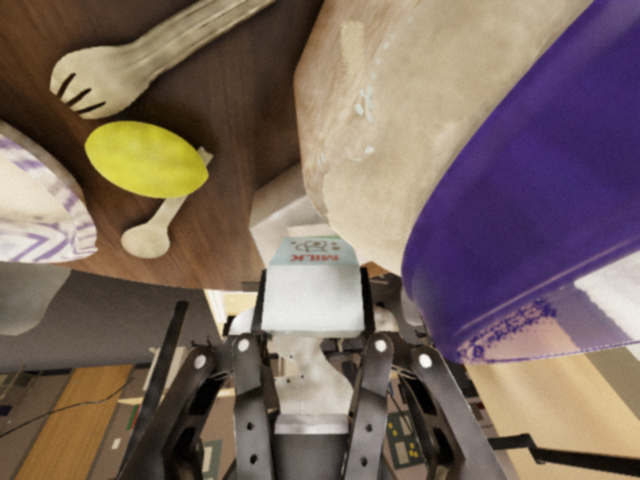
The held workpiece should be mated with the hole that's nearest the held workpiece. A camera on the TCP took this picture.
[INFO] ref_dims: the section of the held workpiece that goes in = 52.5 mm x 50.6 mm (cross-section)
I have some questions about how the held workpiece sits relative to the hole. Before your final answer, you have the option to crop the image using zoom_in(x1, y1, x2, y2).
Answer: zoom_in(220, 140, 470, 390)
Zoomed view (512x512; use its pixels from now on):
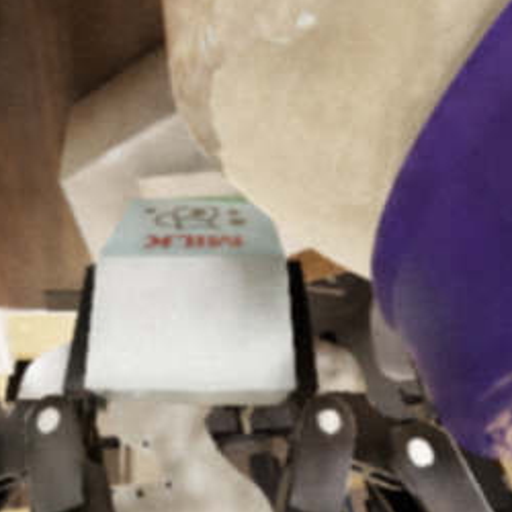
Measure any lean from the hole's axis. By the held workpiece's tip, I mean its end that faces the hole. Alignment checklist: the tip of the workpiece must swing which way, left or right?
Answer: left
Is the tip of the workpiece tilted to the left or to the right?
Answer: The tip is tilted to the right.
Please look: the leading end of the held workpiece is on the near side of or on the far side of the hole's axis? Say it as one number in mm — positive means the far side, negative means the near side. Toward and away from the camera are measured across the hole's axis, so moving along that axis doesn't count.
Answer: 1.7
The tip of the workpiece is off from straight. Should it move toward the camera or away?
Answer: toward
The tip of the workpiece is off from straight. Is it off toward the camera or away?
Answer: away
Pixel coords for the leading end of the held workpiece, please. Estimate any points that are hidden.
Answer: (199, 254)
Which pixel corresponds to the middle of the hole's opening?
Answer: (204, 218)
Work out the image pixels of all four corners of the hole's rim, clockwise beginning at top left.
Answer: (125, 180), (277, 164), (266, 248), (146, 262)
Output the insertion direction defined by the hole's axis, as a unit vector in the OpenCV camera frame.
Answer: [-0.11, -0.75, 0.65]
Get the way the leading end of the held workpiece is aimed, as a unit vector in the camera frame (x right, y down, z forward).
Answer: [0.03, -0.33, 0.94]
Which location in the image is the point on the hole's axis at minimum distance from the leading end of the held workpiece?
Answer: (209, 250)
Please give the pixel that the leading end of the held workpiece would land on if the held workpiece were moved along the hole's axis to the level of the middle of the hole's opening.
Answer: (195, 222)
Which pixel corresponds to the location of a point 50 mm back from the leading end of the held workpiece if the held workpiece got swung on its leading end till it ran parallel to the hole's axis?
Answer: (214, 378)
